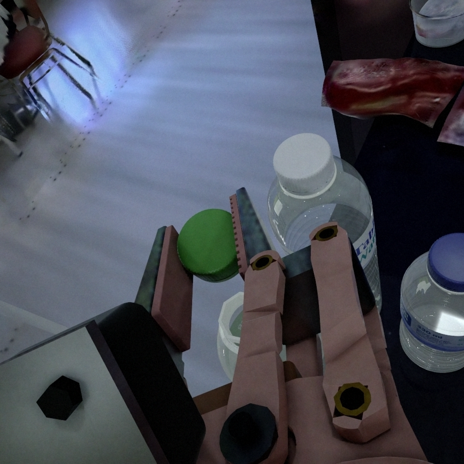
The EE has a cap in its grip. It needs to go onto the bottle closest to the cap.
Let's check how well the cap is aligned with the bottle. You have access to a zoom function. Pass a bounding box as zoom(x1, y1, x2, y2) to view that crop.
zoom(130, 180, 320, 370)
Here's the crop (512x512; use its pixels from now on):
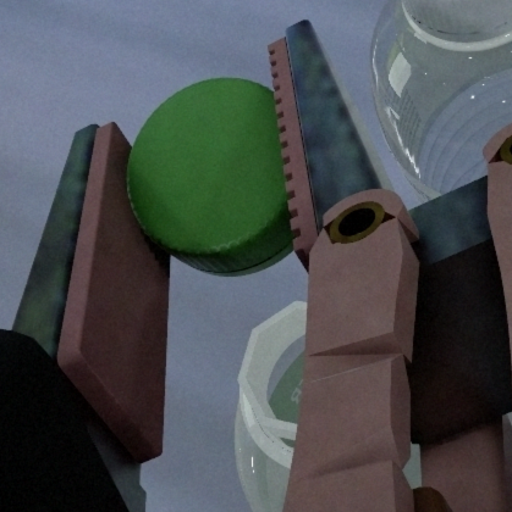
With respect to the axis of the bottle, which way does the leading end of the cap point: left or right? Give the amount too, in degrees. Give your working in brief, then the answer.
Leading end at (238, 186)
10 mm back along its center line: (213, 165)
If it were straight, that would be at (213, 157)
The difference has a component of 0.2 px left
At about 6.28 px/mm, that's 0.2 / 6.28 = 0.0 mm
Its rear end leans asin(0.0 / 10) = 0° that way
Answer: 0°
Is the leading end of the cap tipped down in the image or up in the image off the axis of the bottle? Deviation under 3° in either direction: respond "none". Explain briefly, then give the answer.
Leading end at (238, 186)
10 mm back along its center line: (213, 165)
If it were straight, that would be at (213, 157)
The difference has a component of 7.3 px down in the image
At about 5.86 px/mm, that's 7.3 / 5.86 = 1.2 mm
Its rear end leans asin(1.2 / 10) = 7° that way, so its leading end points up in the image
Answer: Up
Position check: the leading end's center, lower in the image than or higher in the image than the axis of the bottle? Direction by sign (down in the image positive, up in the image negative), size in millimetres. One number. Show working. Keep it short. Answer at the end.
Leading end at (238, 186), bottle at (302, 365)
Gap along the axis ≈ 29.0 mm
Pushed straight on, it lands at (298, 256)
Its miss has a component of 109.2 px up in the image
Scale that way ≈ 5.41 px/mm
Offset = 109.2 / 5.41 = 20.2 mm
Answer: -20.2
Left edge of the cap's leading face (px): (154, 201)
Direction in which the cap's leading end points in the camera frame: [0.34, 0.36, 0.87]
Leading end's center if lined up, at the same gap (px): (239, 307)
